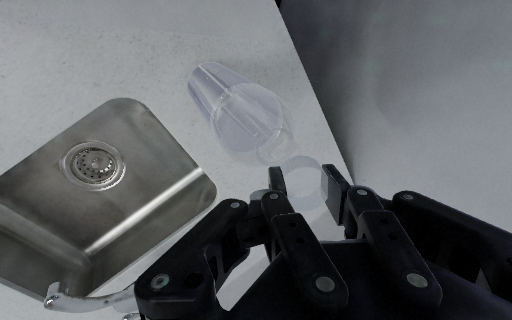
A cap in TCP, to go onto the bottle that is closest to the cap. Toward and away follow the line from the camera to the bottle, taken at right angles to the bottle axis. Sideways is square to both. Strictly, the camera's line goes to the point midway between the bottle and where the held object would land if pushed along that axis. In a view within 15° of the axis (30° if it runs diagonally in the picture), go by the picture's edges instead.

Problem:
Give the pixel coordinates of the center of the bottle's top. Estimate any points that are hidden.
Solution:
(276, 148)
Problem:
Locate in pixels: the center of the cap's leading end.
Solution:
(299, 177)
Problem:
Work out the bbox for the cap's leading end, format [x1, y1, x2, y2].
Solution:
[276, 155, 323, 197]
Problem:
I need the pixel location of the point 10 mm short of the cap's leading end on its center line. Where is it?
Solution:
(302, 184)
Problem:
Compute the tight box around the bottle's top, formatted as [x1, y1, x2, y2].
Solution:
[256, 128, 295, 167]
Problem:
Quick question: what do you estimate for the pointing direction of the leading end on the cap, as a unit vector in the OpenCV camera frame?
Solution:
[-0.02, -0.38, 0.93]
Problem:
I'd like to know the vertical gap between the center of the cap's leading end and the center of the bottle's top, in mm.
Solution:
44.1
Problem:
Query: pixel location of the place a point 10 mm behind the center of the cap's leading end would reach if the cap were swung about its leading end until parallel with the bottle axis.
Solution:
(307, 184)
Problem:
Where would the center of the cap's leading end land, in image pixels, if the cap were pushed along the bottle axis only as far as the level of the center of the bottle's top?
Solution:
(272, 150)
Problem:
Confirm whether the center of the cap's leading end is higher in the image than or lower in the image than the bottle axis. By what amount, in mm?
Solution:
2.9 mm lower
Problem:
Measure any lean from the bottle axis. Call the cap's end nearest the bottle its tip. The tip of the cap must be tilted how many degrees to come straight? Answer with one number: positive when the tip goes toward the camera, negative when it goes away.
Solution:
+15.8°
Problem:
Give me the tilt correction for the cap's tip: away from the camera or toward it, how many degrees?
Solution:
Toward the camera, 15.8°
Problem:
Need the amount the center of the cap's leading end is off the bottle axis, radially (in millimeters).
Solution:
3.1
